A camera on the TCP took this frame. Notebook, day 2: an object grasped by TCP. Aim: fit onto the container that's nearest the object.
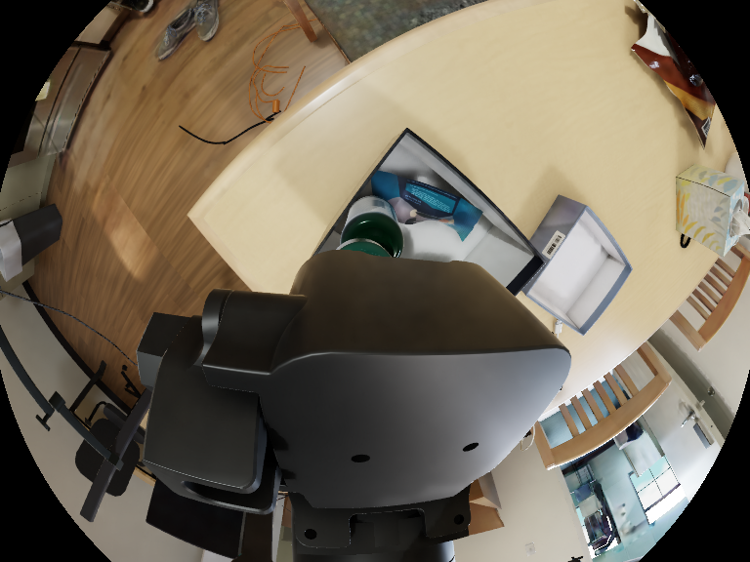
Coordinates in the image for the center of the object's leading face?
(359, 268)
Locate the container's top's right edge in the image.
(394, 257)
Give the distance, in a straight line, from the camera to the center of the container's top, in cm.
18.6 cm
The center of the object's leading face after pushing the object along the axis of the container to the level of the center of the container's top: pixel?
(361, 256)
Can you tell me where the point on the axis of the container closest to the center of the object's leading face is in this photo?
(372, 269)
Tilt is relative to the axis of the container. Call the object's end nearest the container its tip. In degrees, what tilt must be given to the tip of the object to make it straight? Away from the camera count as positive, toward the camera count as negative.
-11.6°
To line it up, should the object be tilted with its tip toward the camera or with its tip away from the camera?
Tilt it 11.6° with its tip toward the camera.
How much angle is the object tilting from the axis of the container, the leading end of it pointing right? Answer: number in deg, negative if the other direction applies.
-6.3
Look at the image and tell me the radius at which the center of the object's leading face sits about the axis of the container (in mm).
7.8
